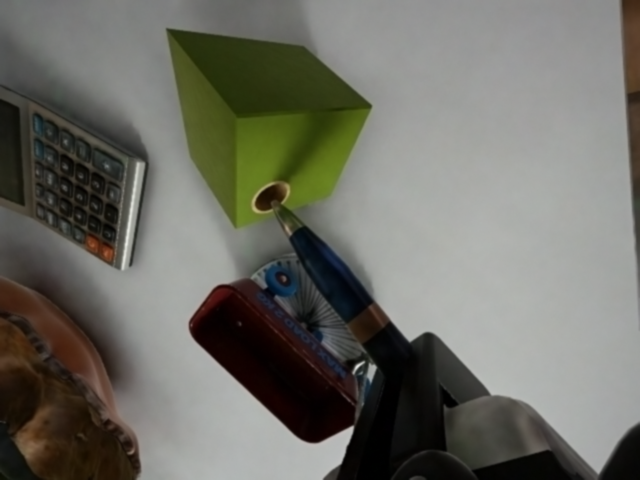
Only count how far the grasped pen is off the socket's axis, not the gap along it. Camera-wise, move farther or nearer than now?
Farther
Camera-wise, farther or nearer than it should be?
Nearer
